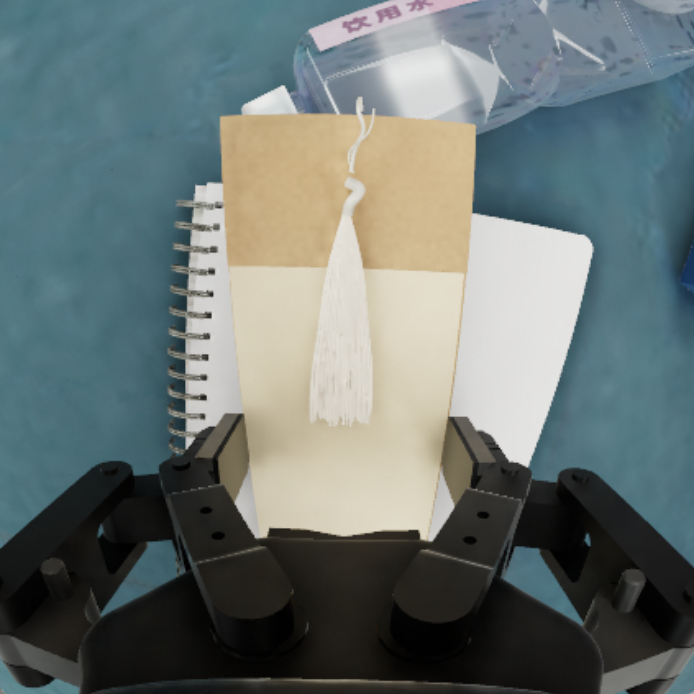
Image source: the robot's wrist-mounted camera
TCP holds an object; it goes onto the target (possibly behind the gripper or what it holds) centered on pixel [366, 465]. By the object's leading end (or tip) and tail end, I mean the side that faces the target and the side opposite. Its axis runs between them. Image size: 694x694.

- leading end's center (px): (345, 438)
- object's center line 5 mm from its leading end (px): (345, 447)
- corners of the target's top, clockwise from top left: (207, 173), (592, 238), (466, 641), (189, 608)
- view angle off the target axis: 28 degrees
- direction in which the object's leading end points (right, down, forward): [0.04, -0.41, 0.91]
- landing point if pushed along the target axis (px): (346, 412)
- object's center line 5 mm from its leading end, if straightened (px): (345, 444)

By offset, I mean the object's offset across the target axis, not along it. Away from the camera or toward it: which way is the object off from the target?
toward

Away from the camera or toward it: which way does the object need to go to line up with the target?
away

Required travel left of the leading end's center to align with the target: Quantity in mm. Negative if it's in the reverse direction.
-7.6

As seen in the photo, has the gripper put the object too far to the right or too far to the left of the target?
It has put it too far to the left.

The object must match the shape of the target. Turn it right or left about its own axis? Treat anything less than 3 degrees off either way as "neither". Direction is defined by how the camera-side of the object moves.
right

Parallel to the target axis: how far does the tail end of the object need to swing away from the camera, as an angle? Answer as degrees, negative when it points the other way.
-11

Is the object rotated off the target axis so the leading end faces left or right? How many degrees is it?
right, 1 degree
